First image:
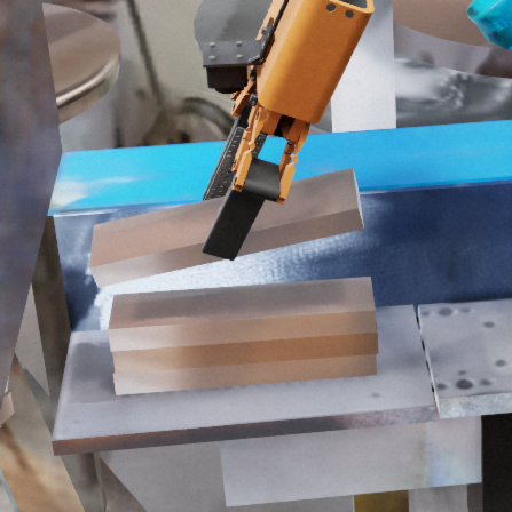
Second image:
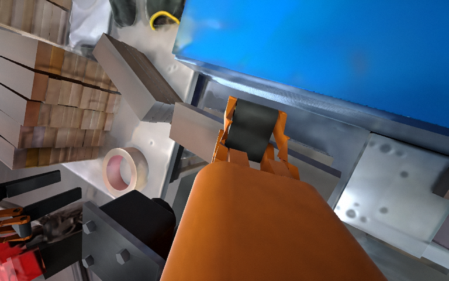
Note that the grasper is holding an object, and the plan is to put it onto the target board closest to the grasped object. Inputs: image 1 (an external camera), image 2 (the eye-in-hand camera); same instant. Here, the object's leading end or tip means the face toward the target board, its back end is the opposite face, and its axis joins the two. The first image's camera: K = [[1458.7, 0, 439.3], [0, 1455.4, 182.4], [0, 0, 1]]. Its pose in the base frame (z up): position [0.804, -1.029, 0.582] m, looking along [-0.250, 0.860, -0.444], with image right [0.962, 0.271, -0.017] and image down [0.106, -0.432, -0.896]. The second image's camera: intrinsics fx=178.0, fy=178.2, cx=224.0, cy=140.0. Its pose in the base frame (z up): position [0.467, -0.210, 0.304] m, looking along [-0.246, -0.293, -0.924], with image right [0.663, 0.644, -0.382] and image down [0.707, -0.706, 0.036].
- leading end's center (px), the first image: (230, 237)
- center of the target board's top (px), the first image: (243, 302)
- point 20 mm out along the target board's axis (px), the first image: (240, 276)
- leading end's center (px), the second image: (238, 149)
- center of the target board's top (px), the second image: (254, 145)
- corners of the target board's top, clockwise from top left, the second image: (204, 106), (335, 158), (316, 194), (194, 135)
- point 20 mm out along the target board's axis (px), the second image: (250, 146)
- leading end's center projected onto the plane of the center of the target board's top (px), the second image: (250, 145)
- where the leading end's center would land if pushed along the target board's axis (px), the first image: (236, 304)
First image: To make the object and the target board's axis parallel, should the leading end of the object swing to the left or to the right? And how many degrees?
left, 11°
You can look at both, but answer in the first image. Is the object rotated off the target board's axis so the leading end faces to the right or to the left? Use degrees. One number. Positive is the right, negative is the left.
11
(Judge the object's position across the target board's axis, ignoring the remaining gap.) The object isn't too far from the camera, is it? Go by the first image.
No, it isn't.
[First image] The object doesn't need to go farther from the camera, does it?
Yes, it does.
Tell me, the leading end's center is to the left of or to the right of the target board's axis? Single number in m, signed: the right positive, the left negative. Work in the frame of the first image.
-0.0043
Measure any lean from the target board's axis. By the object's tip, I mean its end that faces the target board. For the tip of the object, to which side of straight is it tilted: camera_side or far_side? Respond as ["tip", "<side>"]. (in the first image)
["tip", "far_side"]
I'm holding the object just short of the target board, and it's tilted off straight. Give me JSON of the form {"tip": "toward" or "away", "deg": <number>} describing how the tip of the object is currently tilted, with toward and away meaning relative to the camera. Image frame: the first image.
{"tip": "away", "deg": 9}
